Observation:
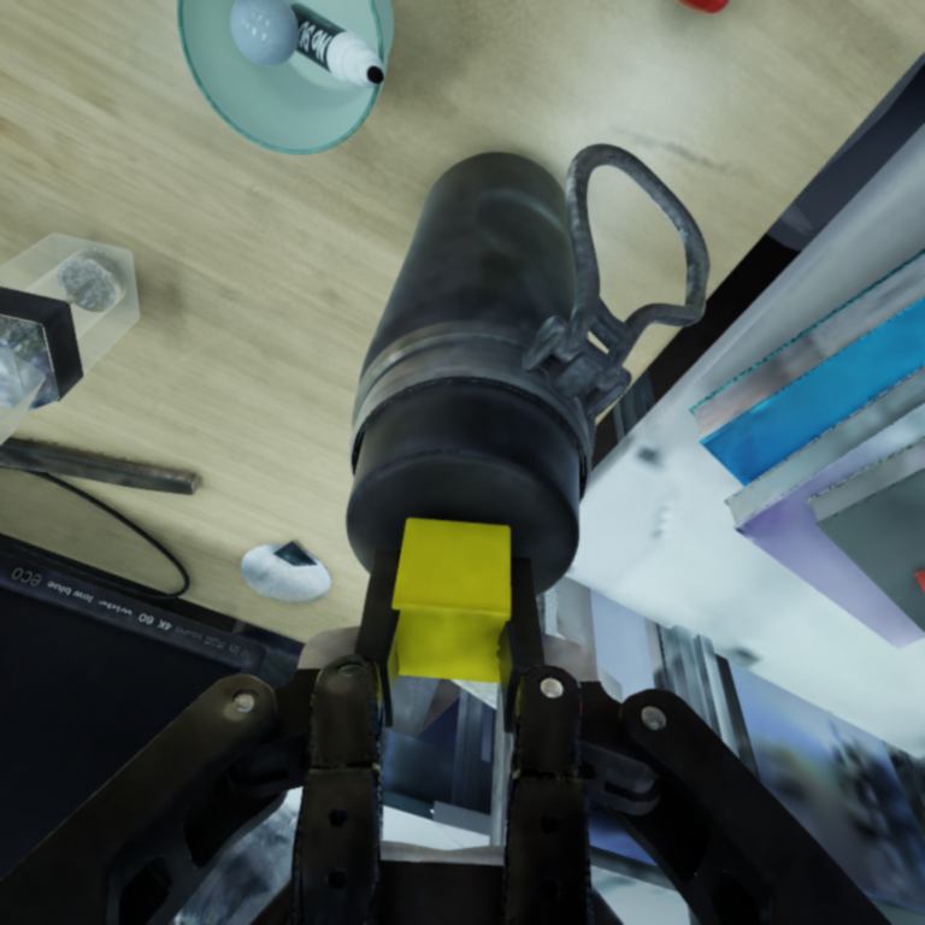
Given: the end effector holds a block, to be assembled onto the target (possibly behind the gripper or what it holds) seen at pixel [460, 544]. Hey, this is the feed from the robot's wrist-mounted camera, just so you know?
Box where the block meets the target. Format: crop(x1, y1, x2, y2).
crop(210, 320, 620, 730)
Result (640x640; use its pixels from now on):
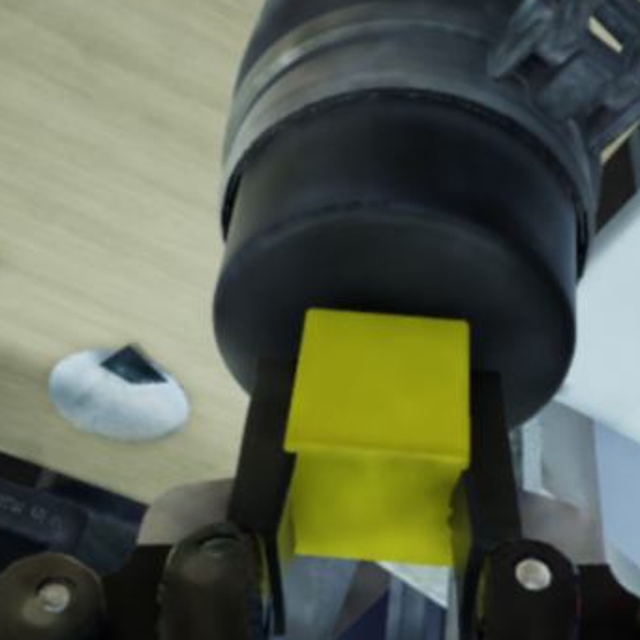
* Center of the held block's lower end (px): (386, 369)
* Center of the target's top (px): (391, 350)
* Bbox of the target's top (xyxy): [216, 212, 569, 460]
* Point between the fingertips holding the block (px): (379, 405)
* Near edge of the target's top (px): (406, 212)
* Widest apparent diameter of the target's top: 357 px
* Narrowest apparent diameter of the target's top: 247 px
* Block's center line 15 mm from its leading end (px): (379, 438)
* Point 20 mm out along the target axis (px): (381, 442)
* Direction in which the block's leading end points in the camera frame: [0.07, -0.62, 0.78]
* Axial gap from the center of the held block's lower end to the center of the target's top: 4.9 mm
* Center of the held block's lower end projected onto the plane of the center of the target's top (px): (389, 347)
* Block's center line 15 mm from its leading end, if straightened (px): (378, 440)
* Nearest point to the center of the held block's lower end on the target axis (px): (389, 371)
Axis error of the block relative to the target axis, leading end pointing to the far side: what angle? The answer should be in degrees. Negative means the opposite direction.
1
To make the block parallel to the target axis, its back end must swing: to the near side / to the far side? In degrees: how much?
1° to the far side
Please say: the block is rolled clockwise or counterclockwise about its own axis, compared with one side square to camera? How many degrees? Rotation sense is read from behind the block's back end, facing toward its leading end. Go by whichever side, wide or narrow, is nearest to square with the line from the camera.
3° counterclockwise
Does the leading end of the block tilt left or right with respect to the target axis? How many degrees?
0°
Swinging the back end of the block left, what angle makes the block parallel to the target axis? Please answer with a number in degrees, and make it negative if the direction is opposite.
0
